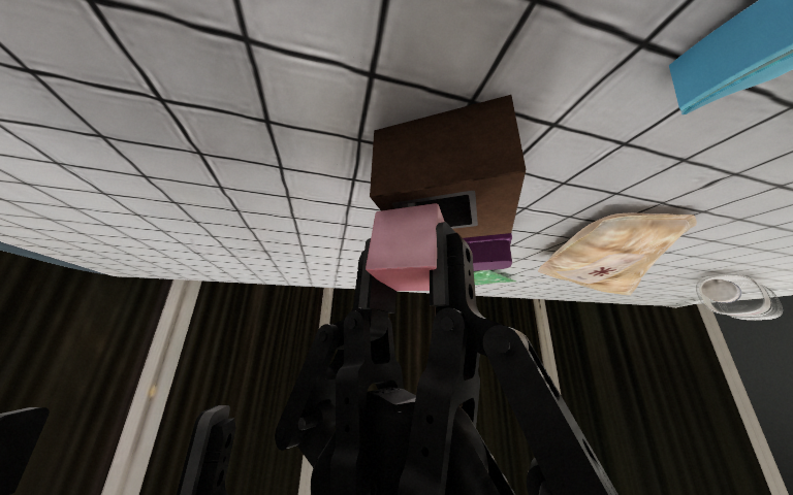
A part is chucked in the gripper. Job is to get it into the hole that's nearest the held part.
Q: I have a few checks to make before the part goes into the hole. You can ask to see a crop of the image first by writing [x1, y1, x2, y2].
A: [310, 90, 540, 320]
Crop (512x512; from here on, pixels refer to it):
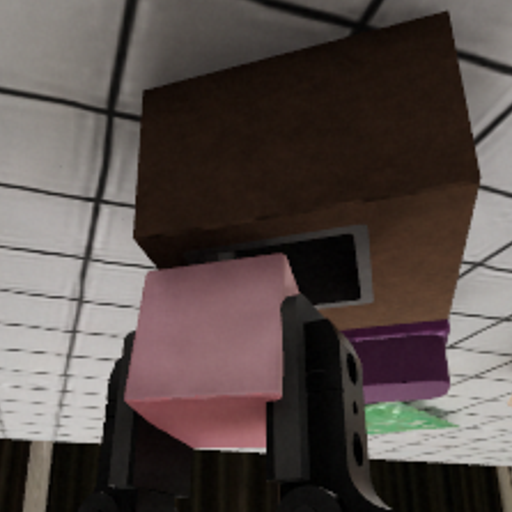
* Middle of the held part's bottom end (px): x=233, y=299
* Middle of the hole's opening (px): x=285, y=279
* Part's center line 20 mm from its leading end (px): x=226, y=373
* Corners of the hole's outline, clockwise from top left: x=197, y=256, x=353, y=232, x=361, y=299, x=235, y=314
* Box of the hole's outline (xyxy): [197, 232, 361, 314]
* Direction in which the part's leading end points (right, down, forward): [0.11, -0.89, 0.45]
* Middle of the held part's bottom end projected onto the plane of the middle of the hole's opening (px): x=232, y=283
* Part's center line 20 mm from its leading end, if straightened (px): x=233, y=377

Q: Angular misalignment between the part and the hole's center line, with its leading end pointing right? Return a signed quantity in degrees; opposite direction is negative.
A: 4.1

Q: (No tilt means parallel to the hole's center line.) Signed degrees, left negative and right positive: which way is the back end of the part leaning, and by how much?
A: -4.1°

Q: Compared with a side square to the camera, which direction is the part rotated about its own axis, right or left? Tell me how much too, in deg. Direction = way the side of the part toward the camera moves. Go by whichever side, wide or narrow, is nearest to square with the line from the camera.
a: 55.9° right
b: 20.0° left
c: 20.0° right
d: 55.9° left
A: b

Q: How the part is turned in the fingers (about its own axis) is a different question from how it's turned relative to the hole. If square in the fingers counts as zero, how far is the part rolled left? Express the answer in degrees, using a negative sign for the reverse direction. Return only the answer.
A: -10.9

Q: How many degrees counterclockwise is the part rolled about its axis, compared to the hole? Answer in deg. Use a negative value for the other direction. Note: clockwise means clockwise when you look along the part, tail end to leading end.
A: 2.5

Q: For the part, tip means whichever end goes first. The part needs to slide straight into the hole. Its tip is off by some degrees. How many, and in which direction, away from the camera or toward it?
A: 6.8 degrees, away from the camera.

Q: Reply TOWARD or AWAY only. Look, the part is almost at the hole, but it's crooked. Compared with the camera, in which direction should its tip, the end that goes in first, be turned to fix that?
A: TOWARD
